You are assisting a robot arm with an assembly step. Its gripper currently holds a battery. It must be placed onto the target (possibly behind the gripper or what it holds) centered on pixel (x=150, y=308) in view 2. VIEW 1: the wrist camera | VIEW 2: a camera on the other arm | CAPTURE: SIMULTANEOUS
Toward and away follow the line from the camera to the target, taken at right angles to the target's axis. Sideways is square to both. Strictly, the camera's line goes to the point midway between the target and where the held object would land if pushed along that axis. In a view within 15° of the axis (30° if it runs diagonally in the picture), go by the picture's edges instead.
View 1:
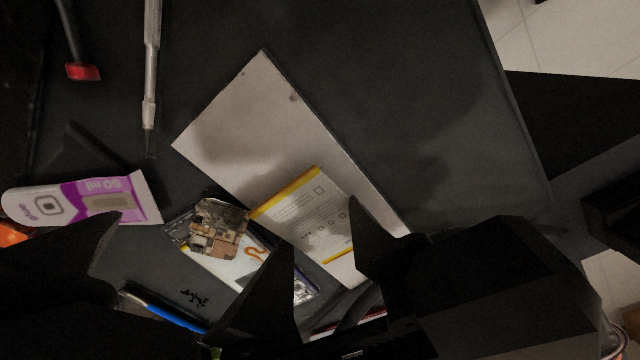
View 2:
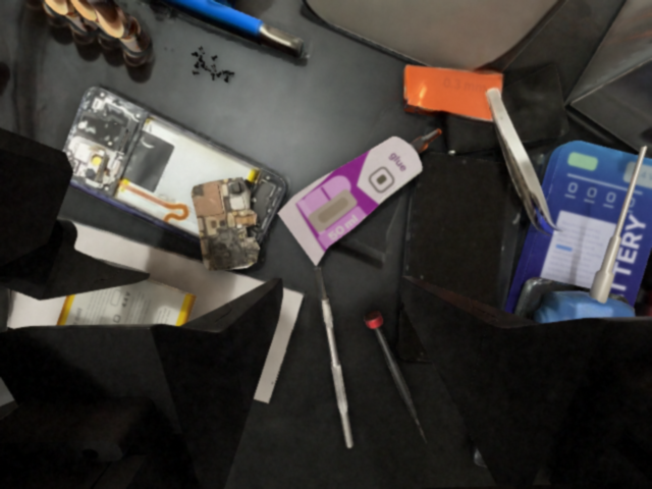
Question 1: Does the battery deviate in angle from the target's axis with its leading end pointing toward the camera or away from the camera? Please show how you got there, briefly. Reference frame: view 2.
If it were straight, the battery would be seen about 46° from end-on
It's seen about 49° from end-on
Its back end leans 49 - 46 = 3° away from the camera, so its leading end points toward the camera
=> toward
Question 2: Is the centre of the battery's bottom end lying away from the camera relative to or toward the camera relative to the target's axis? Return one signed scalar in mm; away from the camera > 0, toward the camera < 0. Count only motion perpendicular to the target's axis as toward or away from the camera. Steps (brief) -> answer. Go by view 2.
View 2: leading end at (125, 319), target at (150, 308)
View 1: leading end at (320, 221), target at (318, 206)
Let g be the gap along the axis, d the offset away from view 2's camera, and s the offset downward in view 2
s ≈ 0.7 mm
In view 2 it looks 14.1 mm out along the axis: 0.67 g + 0.75 d = 14.1
In view 1 it looks 1.0 mm across the axis (right is positive): 0.98 d + 0.2 s = 1.0
Solving: g = 20.1 mm, d = 0.9 mm
=> 0.9
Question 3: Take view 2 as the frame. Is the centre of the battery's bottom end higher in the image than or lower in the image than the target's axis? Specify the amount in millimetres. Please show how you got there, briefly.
Leading end at (125, 319), target at (150, 308)
Gap along the axis ≈ 20.2 mm
Pushed straight on, it lands at (149, 309)
Its miss has a component of 0.9 px down in the image
Scale that way ≈ 1.27 px/mm
Offset = 0.9 / 1.27 = 0.7 mm
=> 0.7 mm lower
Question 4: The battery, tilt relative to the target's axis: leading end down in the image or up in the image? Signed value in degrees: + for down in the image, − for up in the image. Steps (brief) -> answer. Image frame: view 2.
Leading end at (125, 319)
10 mm back along its center line: (109, 324)
If it were straight, that would be at (110, 326)
The difference has a component of 2.1 px up in the image
At about 1.56 px/mm, that's 2.1 / 1.56 = 1.3 mm
Its back end leans asin(1.3 / 10) = 7° that way, so its leading end points down in the image
=> 7
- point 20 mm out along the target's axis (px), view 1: (319, 222)
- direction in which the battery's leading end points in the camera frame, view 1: [-0.06, -0.61, 0.79]
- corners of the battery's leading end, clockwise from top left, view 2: (87, 256), (197, 295), (167, 388), (56, 343)
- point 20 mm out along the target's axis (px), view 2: (126, 318)
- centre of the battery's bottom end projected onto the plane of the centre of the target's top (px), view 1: (319, 206)
